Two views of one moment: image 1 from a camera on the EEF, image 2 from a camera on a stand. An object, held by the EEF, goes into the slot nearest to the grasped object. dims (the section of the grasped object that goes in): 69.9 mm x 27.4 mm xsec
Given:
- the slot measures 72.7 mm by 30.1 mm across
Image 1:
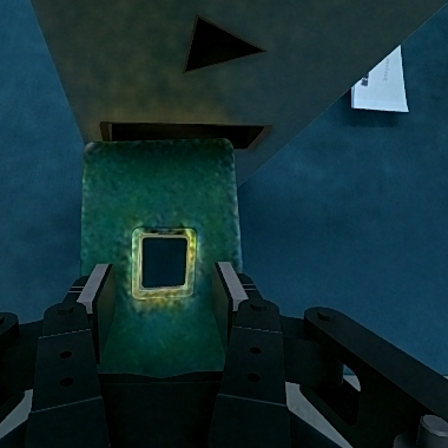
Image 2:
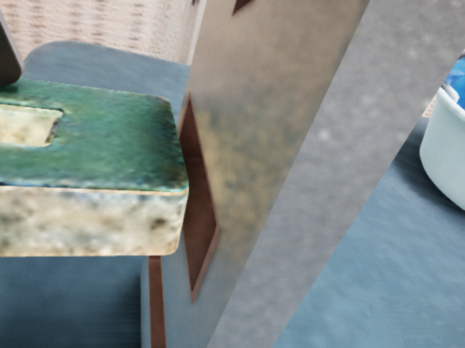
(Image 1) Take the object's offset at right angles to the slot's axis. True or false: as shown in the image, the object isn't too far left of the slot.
False
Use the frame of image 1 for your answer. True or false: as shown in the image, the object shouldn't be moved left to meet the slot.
True
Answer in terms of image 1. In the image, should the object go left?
No
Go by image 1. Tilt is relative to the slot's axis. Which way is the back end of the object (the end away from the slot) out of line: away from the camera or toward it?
Away from the camera
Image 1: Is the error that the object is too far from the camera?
Yes
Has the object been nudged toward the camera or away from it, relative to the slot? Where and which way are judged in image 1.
Away from it
